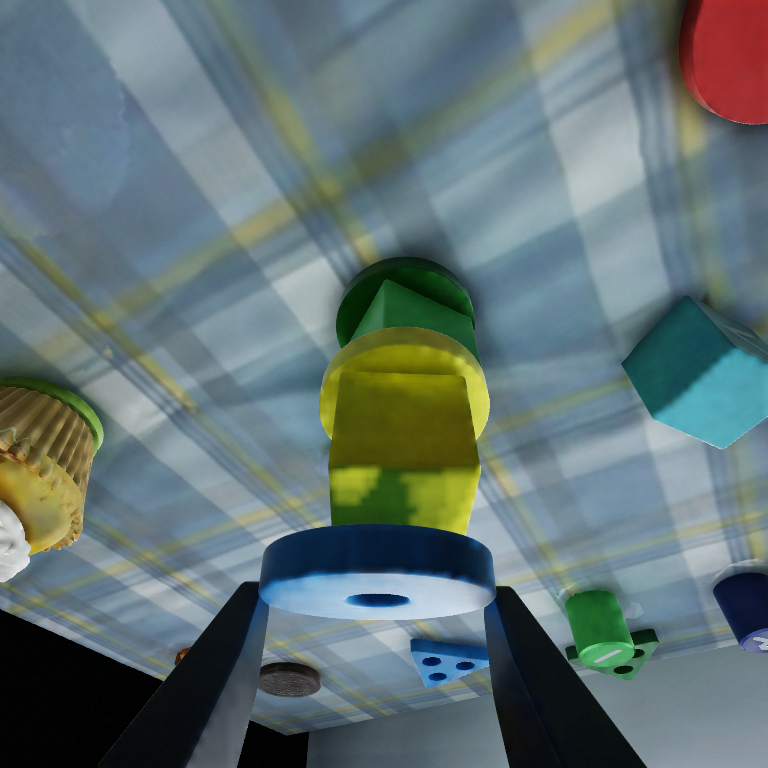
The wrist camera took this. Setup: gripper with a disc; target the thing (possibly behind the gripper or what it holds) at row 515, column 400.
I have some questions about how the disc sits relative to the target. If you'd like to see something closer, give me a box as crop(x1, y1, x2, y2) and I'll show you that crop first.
crop(160, 370, 550, 760)
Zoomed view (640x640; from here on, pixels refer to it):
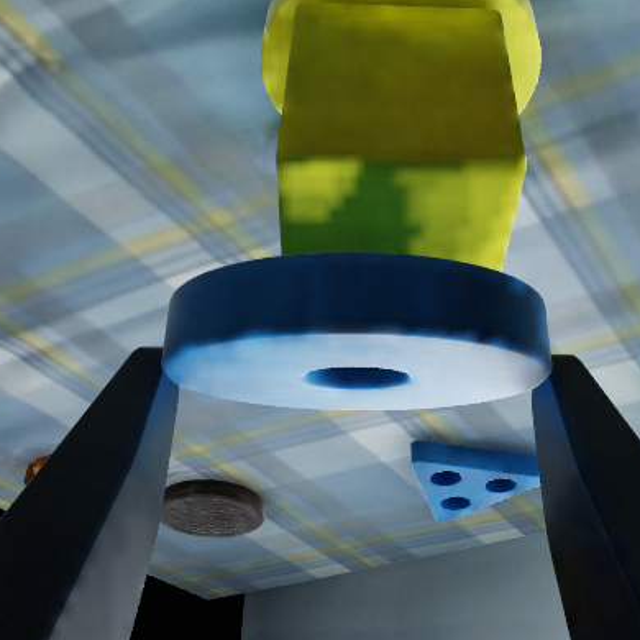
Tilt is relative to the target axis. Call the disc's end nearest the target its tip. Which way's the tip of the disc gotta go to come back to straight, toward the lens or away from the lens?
Away
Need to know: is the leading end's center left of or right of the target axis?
left
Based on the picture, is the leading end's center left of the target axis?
yes
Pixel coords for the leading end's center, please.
(357, 310)
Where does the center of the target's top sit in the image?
(394, 239)
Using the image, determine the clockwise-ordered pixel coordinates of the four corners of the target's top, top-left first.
(273, 156), (531, 166), (495, 308), (279, 300)
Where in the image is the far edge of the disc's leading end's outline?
(360, 351)
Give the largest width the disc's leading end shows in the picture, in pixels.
374 px
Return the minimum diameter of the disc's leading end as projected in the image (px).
102 px
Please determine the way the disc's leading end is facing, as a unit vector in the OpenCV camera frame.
[0.01, -0.83, 0.55]
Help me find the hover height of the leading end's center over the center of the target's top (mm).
10.2 mm
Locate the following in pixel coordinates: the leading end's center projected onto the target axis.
(395, 310)
